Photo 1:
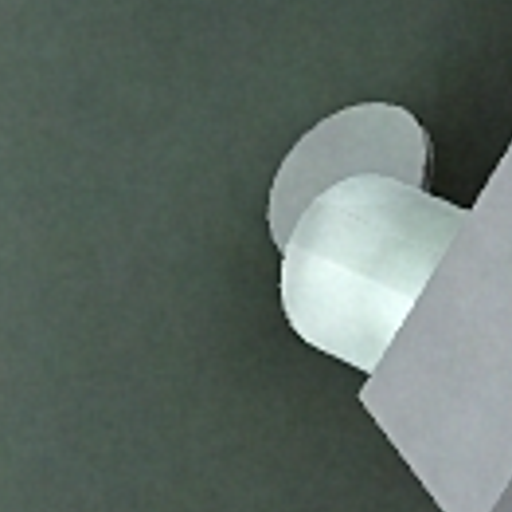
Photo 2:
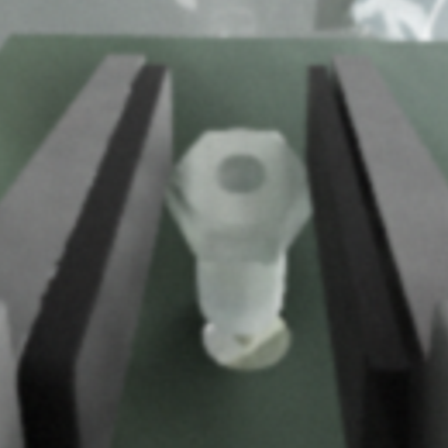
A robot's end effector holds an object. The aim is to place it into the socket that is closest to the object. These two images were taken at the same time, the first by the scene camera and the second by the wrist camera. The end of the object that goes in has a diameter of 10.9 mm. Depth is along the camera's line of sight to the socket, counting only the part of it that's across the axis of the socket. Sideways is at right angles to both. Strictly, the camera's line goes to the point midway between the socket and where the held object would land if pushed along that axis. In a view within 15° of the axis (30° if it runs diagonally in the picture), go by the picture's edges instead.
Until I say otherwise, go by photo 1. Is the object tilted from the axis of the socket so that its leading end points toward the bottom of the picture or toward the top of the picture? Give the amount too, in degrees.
Down, 13 deg
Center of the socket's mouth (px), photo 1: (350, 186)
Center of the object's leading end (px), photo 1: (348, 260)
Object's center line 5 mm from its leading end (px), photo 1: (399, 283)
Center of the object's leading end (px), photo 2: (240, 298)
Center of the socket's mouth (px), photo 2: (246, 333)
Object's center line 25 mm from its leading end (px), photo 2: (240, 173)
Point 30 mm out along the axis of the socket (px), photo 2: (248, 133)
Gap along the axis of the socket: 2.1 mm
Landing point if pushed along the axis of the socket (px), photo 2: (240, 311)
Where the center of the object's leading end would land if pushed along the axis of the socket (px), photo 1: (331, 243)
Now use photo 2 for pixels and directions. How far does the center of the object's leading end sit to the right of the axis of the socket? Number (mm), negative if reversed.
-0.8
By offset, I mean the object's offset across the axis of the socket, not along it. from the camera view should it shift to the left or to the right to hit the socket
to the right
